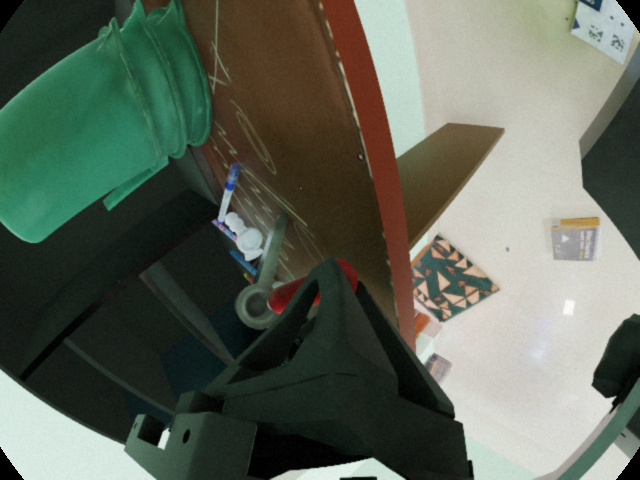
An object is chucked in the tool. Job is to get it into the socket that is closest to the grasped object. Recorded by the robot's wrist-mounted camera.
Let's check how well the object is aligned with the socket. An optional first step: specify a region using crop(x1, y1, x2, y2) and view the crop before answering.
crop(220, 250, 320, 350)
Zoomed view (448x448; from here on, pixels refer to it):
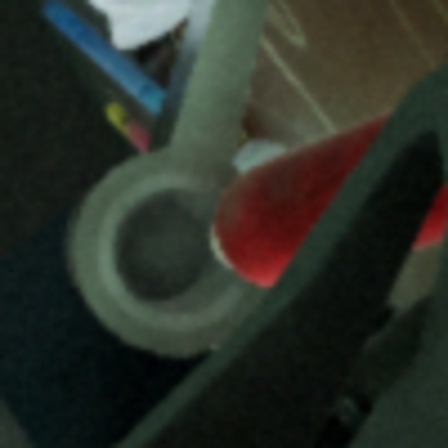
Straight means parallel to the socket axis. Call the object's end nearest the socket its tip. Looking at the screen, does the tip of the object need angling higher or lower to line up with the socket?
Higher
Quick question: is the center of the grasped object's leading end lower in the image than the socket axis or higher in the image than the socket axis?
Higher
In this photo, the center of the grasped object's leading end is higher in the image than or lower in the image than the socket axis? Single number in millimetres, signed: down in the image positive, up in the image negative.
-2
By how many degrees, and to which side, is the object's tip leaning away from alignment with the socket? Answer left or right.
23 degrees, left
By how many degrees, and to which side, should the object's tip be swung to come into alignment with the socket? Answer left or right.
23 degrees, right
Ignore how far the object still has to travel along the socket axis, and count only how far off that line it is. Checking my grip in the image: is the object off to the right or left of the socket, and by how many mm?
Right, 8 mm
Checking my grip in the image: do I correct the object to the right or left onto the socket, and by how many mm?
Left, 8 mm
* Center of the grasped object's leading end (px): (234, 239)
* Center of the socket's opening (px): (176, 251)
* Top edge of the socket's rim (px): (178, 188)
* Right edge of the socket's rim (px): (239, 253)
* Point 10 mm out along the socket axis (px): (185, 252)
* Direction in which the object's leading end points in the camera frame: [-0.68, 0.37, 0.64]
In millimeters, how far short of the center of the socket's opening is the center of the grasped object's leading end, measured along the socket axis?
Hard to tell when looking along the axis: roughly 0 to 16 mm. A look from the side would help.
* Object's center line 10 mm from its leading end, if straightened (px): (246, 240)
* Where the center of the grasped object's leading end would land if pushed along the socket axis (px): (229, 239)
